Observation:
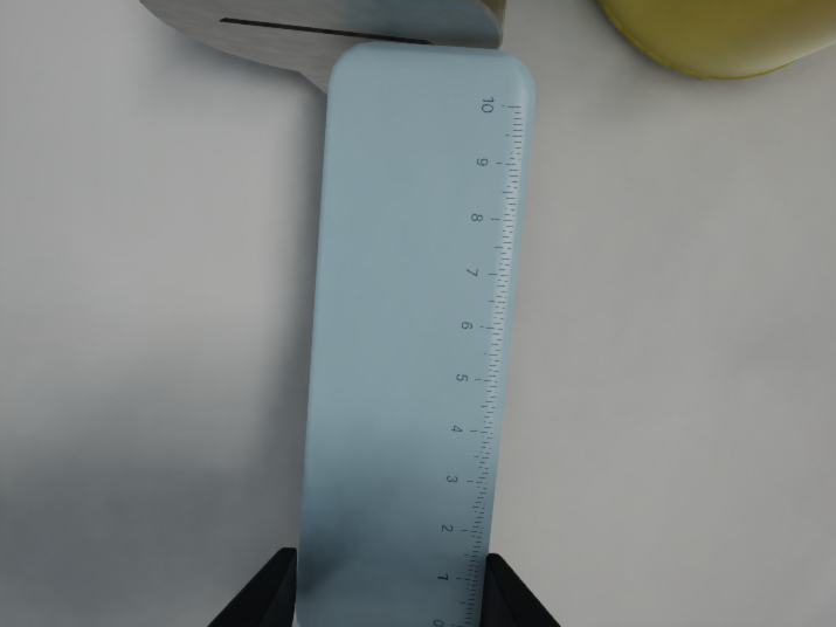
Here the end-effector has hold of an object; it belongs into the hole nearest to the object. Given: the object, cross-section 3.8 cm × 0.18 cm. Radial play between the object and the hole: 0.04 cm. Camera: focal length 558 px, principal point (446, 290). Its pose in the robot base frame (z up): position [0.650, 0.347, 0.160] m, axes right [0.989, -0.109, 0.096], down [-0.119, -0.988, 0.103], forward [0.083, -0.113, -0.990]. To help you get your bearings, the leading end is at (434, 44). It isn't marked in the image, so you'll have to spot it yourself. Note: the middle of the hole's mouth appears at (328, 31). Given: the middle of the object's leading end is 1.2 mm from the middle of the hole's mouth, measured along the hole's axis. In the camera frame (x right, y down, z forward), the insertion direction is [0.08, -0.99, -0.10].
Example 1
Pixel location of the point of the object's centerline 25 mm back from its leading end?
(422, 185)

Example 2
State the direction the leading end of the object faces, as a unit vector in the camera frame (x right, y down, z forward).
[0.09, -0.99, -0.11]

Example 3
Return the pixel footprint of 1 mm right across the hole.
5.7

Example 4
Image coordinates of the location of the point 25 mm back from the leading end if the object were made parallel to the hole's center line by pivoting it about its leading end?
(424, 185)

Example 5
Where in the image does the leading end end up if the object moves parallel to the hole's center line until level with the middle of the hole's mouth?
(434, 37)

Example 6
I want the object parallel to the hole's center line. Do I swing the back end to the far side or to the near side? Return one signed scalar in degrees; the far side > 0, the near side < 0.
-1

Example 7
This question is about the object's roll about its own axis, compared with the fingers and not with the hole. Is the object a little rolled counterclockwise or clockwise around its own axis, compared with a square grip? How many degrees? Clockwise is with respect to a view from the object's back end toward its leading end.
10 degrees counterclockwise

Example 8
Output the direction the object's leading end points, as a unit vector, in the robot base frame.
[0.20, 0.98, 0.02]

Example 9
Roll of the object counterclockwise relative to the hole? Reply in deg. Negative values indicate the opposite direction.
10

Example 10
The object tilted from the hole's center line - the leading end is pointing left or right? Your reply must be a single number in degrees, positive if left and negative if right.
-1

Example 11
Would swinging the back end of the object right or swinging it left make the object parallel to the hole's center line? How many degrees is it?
1 degree right

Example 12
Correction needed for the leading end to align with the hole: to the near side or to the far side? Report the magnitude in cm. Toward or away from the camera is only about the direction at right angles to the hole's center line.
0.38 cm to the far side

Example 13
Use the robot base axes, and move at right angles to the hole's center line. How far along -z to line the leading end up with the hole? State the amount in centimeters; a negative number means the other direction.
0.30

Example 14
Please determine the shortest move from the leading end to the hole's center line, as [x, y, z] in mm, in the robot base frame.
[-18.8, 3.5, -3.0]

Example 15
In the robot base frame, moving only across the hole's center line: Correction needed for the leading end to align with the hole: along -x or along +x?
-x

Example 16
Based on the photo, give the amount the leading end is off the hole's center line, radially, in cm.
1.93
